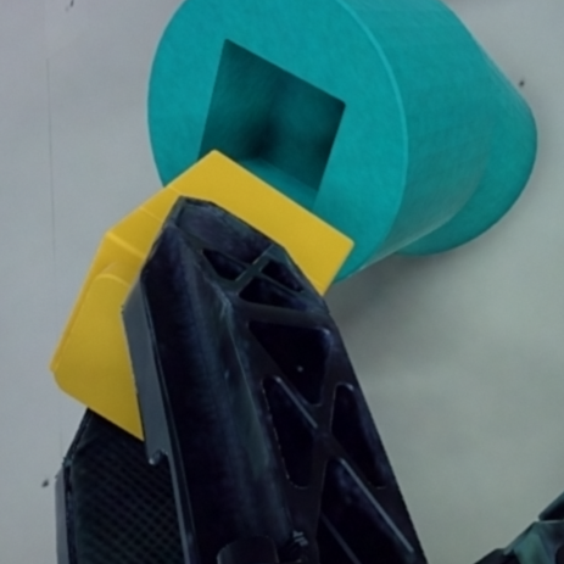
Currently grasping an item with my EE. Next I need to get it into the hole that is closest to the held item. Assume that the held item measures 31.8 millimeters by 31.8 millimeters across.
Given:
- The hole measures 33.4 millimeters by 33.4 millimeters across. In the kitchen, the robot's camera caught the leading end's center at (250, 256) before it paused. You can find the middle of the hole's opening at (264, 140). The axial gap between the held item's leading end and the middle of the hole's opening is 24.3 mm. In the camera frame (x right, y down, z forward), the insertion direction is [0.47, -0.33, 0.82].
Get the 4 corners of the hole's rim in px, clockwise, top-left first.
(224, 37), (346, 103), (302, 239), (194, 173)
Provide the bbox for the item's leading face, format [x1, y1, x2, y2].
[155, 148, 355, 350]
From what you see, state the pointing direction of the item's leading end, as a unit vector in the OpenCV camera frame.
[0.22, -0.50, 0.84]
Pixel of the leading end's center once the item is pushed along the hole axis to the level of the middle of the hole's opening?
(317, 228)
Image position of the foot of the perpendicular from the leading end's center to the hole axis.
(191, 157)
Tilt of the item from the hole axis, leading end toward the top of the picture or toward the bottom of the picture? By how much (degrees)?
up, 13°
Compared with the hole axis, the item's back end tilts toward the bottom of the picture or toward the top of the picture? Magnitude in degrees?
down, 13°
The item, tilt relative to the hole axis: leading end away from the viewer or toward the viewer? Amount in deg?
away, 11°
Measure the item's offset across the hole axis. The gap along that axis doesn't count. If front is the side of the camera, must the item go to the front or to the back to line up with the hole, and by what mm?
To the back, 6 mm.
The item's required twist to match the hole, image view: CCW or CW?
CCW
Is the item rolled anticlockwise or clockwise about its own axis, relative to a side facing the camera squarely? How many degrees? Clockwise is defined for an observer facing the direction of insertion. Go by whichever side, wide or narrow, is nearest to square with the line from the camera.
anticlockwise, 9°
